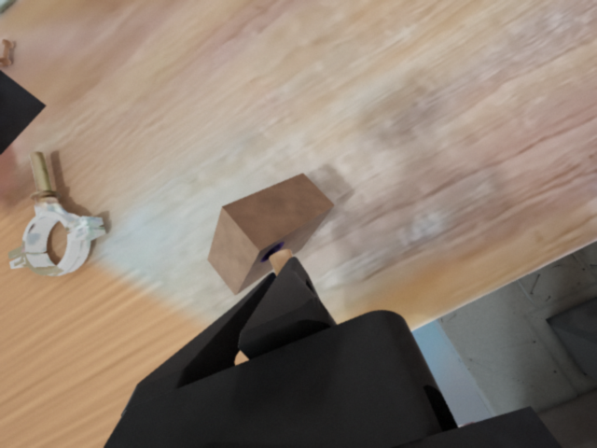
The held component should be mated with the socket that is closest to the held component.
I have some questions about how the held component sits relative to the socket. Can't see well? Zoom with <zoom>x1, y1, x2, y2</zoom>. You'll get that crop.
<zoom>230, 210, 330, 310</zoom>
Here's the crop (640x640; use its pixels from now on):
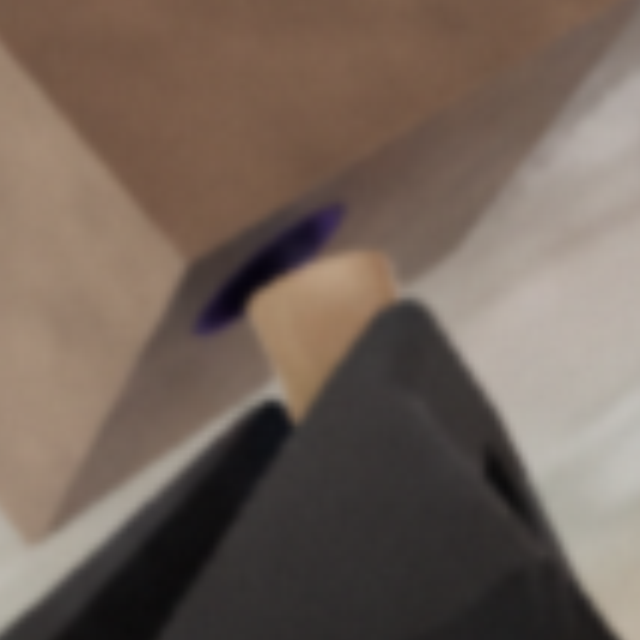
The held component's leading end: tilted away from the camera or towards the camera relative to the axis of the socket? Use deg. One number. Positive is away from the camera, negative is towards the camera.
4
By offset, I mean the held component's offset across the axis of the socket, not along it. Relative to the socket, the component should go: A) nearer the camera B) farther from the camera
B
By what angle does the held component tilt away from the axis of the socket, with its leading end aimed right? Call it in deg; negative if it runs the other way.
20
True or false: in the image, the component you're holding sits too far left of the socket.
False
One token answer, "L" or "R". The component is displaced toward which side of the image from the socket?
R
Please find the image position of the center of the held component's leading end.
[318, 282]
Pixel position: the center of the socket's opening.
[271, 270]
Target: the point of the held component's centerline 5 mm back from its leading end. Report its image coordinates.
[339, 339]
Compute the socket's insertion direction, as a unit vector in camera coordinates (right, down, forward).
[-0.66, -0.72, 0.23]
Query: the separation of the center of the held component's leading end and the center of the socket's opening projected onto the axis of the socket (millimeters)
4.9
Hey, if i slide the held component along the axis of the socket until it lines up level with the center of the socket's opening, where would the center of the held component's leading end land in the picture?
[279, 237]
